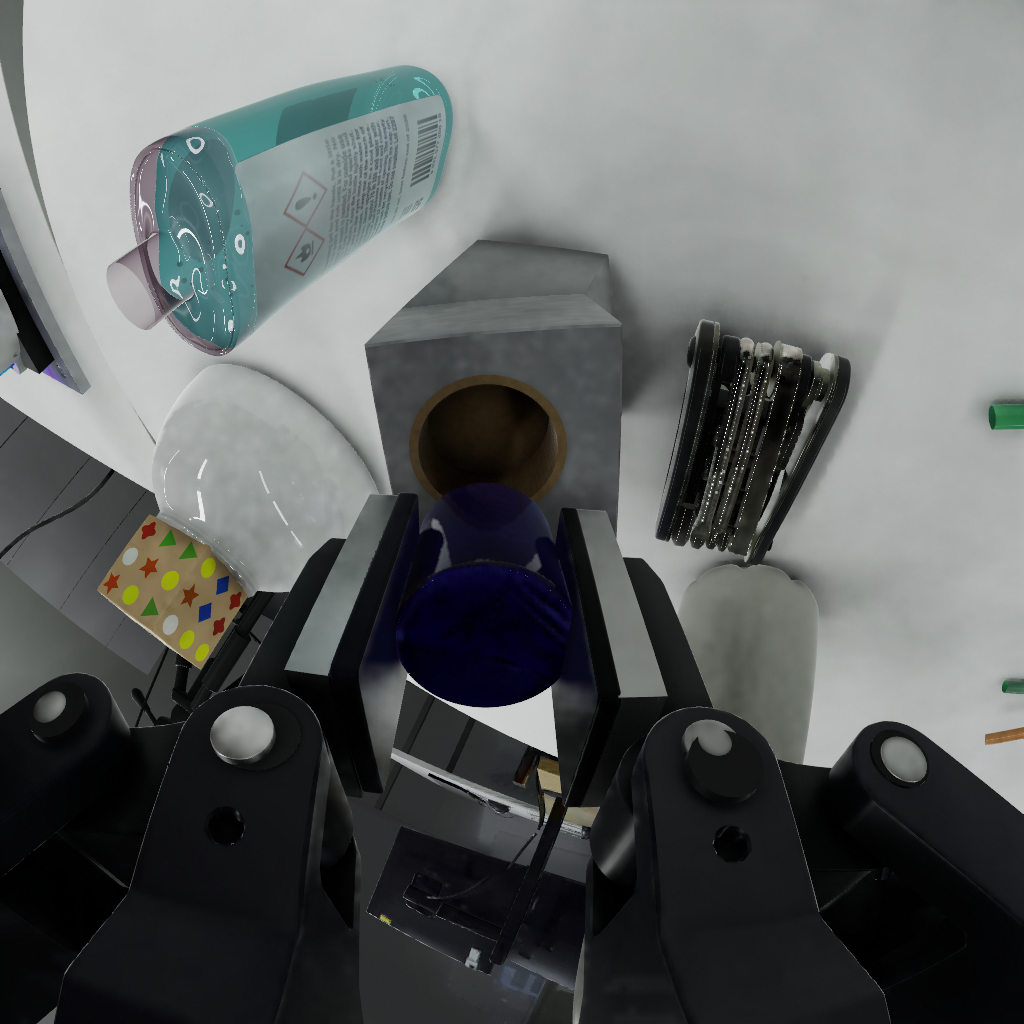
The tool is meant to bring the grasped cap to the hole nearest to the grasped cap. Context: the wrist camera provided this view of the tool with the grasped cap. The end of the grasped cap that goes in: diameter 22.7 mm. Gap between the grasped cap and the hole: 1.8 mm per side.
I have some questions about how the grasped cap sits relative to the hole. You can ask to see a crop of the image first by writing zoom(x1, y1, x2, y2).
zoom(120, 270, 660, 810)
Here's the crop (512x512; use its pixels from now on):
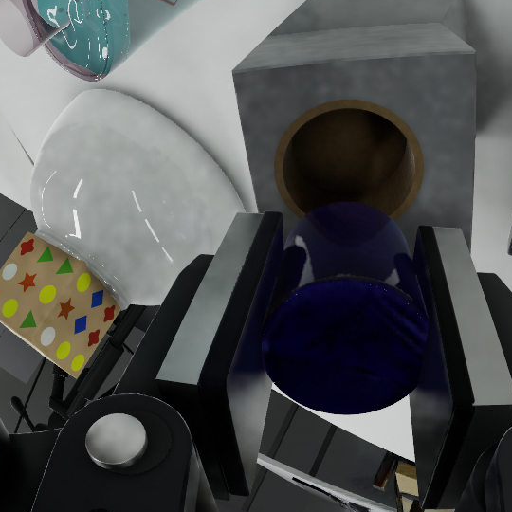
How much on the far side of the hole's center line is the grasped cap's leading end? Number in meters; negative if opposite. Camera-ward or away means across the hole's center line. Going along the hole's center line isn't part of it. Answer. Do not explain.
0.009
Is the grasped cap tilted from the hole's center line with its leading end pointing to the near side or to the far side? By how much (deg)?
Far side, 7.6°
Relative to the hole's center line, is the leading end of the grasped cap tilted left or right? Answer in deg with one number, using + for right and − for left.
-0.5
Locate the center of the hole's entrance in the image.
(348, 171)
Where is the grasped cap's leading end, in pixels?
(346, 259)
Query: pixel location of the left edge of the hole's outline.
(282, 171)
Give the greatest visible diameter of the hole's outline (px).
132 px
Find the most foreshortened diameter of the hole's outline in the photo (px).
119 px
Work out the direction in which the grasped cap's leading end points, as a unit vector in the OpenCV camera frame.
[-0.05, -0.41, 0.91]
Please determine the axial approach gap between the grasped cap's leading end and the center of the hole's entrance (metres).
0.017 m
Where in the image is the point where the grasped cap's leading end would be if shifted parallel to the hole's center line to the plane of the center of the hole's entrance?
(346, 211)
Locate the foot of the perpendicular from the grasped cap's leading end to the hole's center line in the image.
(348, 215)
